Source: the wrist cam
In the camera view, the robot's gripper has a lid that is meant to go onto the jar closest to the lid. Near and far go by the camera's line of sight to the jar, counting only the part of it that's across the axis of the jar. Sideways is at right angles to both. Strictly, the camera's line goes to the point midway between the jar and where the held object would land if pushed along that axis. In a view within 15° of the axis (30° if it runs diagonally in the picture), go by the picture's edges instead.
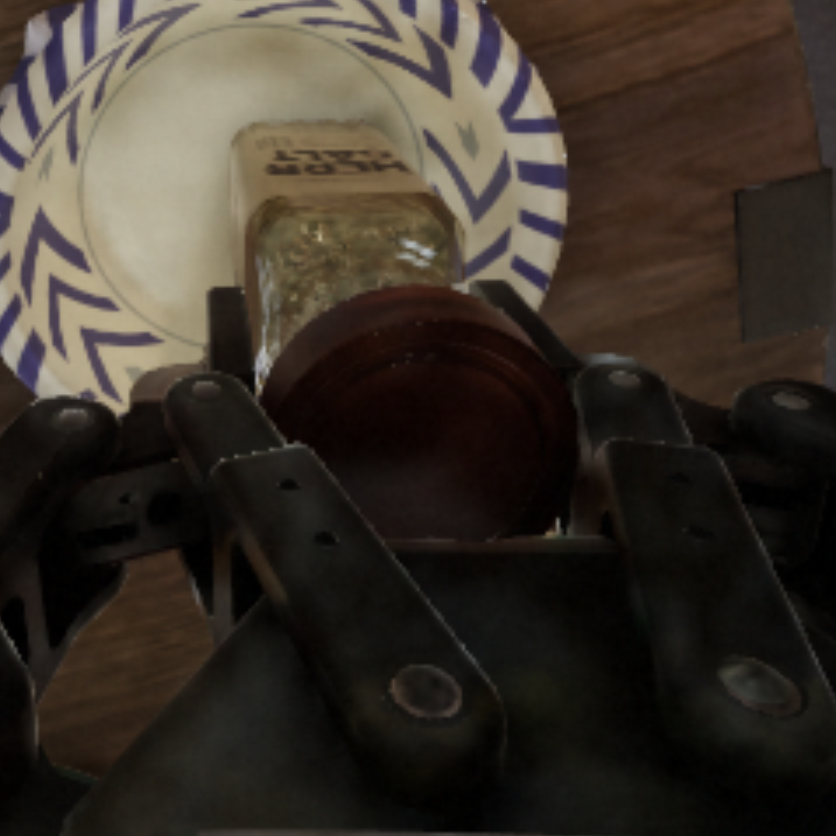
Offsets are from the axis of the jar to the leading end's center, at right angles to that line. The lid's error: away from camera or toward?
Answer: Toward the camera.
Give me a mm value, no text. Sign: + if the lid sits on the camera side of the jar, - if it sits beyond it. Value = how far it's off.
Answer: 5.9
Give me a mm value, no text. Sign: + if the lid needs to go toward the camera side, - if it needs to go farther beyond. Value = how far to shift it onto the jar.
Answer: -5.9
